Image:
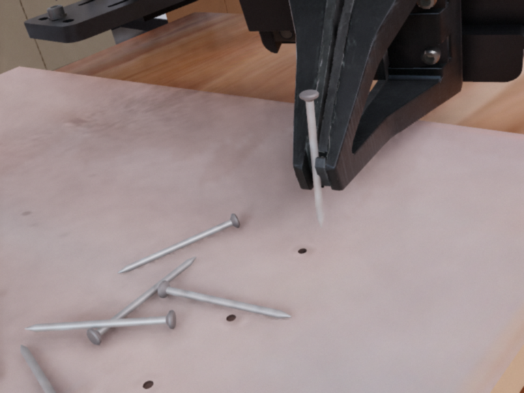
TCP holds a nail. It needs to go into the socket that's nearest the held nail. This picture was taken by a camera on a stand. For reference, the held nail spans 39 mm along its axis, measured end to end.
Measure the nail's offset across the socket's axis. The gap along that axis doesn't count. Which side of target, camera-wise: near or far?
Near.
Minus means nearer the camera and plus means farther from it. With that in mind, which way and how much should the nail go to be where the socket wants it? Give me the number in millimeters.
+1.0 mm
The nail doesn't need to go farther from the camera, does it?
Yes, it does.
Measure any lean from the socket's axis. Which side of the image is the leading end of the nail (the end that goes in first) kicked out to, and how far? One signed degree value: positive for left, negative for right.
5°
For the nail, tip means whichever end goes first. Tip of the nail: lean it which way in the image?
Right
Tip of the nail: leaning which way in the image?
Left
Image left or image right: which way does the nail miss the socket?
Image right
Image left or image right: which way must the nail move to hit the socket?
Image left
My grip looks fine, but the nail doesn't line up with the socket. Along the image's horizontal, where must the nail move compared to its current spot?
To the left of it.
